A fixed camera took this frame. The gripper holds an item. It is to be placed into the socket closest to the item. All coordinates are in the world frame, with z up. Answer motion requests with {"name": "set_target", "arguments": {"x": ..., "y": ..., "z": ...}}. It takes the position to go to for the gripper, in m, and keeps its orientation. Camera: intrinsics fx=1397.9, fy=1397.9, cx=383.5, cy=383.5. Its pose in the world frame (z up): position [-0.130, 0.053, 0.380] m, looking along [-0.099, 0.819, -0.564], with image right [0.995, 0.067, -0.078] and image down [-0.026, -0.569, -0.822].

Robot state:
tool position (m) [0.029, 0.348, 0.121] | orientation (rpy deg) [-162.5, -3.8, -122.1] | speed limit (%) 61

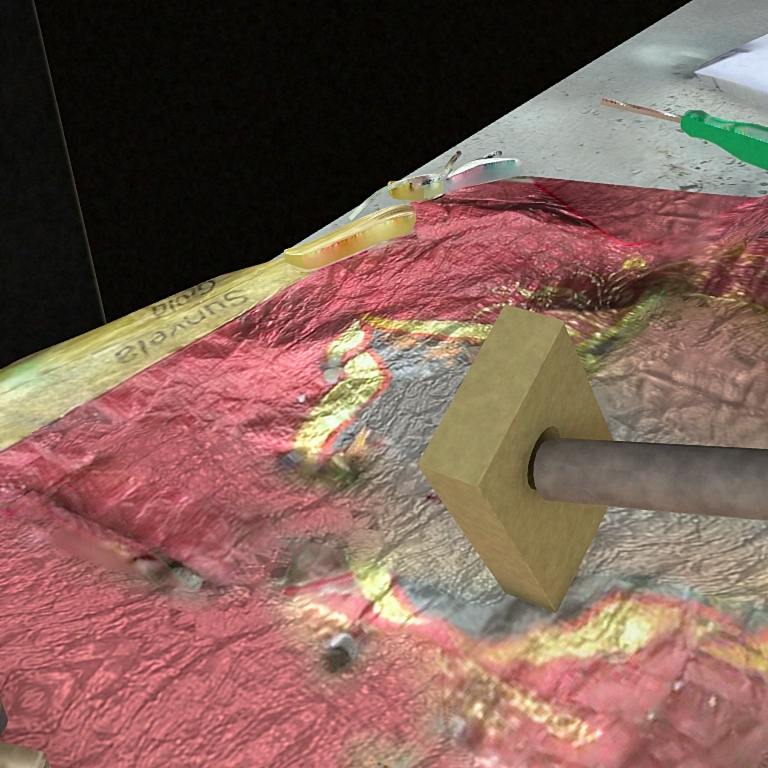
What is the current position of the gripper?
[0.029, 0.348, 0.121]

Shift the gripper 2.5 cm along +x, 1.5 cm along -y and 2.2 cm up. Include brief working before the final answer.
Now at [0.029, 0.348, 0.121]
Move by [0.025, -0.015, 0.022]
x: 0.029 + 0.025 = 0.054
y: 0.348 - 0.015 = 0.333
z: 0.121 + 0.022 = 0.143
Answer: {"name": "set_target", "arguments": {"x": 0.054, "y": 0.333, "z": 0.143}}

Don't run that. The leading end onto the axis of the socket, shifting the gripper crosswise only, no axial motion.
{"name": "set_target", "arguments": {"x": 0.032, "y": 0.352, "z": 0.120}}
